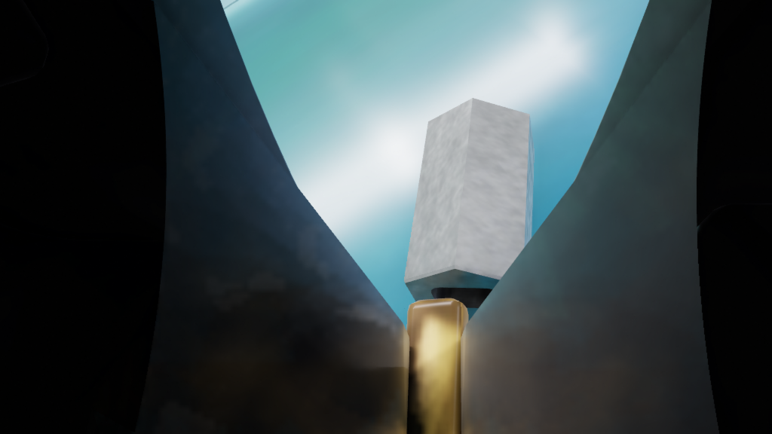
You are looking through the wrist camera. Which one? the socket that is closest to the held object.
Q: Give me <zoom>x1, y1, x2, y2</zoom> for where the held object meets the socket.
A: <zoom>340, 194, 580, 434</zoom>
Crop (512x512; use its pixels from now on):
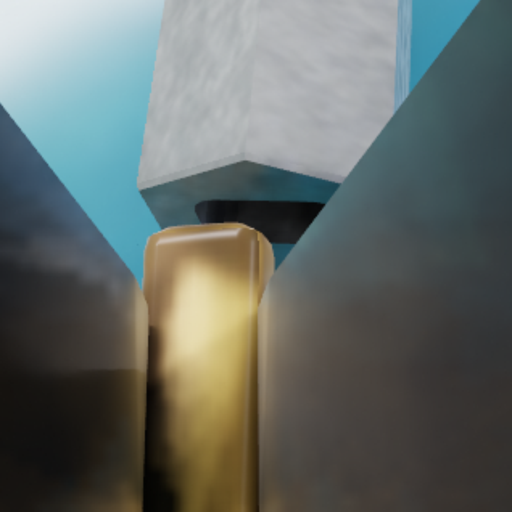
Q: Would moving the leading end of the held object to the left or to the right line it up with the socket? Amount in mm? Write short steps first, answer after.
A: Leading end at (210, 233), socket at (271, 222)
Gap along the axis ≈ 3.3 mm
Pushed straight in, it lands at (214, 197)
Its miss has a component of 59.5 px to the left
Scale that way ≈ 11.79 px/mm
Offset = 59.5 / 11.79 = 5.0 mm
So: right, 5.0 mm
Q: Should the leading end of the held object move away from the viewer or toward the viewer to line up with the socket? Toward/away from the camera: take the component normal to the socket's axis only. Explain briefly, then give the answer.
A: Leading end at (210, 233), socket at (271, 222)
Gap along the axis ≈ 3.3 mm
Pushed straight in, it lands at (214, 197)
Its miss has a component of 18.4 px toward the viewer
Scale that way ≈ 4.73 px/mm
Offset = 18.4 / 4.73 = 3.9 mm
So: away
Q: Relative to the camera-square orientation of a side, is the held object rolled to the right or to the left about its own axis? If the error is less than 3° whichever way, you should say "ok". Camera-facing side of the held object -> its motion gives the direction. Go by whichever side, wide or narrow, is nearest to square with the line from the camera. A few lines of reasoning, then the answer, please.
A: Across its leading end, its midline runs from (153, 237) to (268, 229)
Square to the camera, that would run from (149, 230) to (270, 236)
So it's rolled about 18° to the left
So: left
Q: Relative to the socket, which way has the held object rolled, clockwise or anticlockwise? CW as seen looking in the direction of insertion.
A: anticlockwise
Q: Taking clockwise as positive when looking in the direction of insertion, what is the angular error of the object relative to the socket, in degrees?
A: -5°
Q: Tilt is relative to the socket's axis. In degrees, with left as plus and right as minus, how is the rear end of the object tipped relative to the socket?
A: -5°
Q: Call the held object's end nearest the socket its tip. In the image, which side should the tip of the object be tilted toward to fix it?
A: Right
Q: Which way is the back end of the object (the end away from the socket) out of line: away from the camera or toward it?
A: Away from the camera
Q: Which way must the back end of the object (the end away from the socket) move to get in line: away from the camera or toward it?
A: Toward it
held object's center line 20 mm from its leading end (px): (202, 484)
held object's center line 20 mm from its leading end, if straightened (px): (180, 479)
